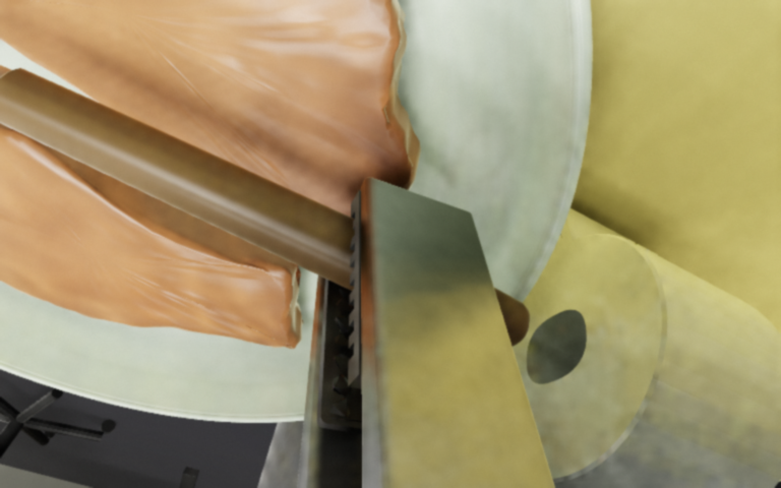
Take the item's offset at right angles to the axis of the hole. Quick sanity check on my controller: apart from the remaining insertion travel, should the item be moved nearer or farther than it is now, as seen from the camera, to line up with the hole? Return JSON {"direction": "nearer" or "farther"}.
{"direction": "nearer"}
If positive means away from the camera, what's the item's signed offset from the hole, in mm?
+1.8 mm
